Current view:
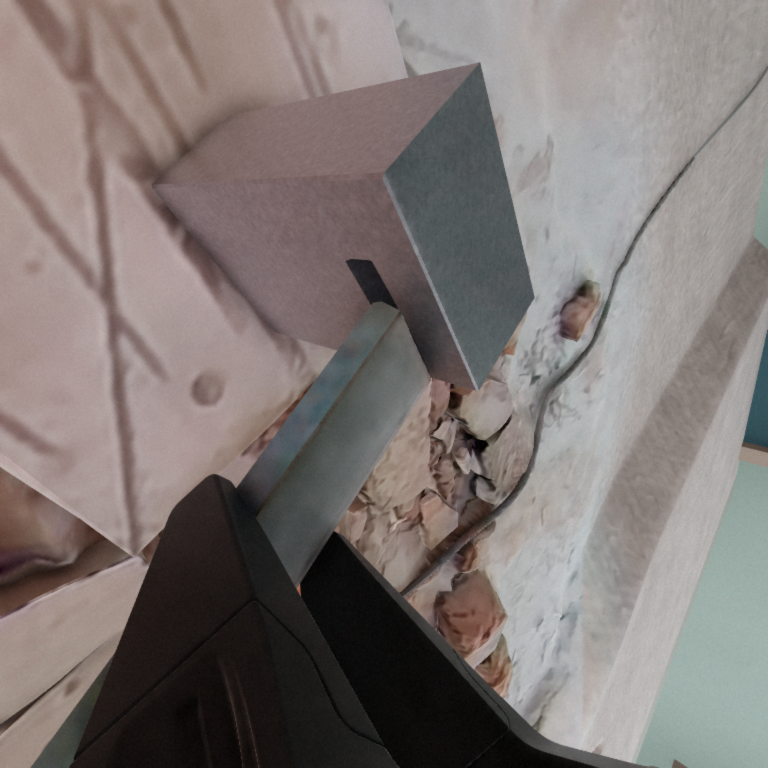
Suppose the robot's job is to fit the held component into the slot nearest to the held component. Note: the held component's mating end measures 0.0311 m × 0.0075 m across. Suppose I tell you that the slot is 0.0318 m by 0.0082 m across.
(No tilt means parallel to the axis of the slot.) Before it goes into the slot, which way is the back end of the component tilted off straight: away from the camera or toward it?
The back end is tilted 8.5° away from the camera.

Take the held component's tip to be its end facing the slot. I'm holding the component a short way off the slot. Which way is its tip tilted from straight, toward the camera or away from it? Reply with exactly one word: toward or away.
toward

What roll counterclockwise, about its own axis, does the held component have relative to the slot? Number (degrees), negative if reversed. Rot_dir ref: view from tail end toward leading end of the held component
-13.8

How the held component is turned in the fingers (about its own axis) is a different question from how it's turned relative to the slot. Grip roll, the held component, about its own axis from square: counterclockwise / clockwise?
Clockwise

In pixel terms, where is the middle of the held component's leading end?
[406, 342]

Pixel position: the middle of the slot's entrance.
[388, 314]

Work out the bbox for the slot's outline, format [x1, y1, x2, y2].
[347, 259, 424, 362]

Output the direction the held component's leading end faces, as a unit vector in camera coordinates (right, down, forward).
[0.55, -0.81, 0.20]

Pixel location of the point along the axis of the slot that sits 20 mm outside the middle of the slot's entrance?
[337, 384]

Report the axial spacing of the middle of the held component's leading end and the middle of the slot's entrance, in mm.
3

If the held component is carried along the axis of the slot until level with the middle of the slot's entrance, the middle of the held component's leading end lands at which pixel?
[413, 332]
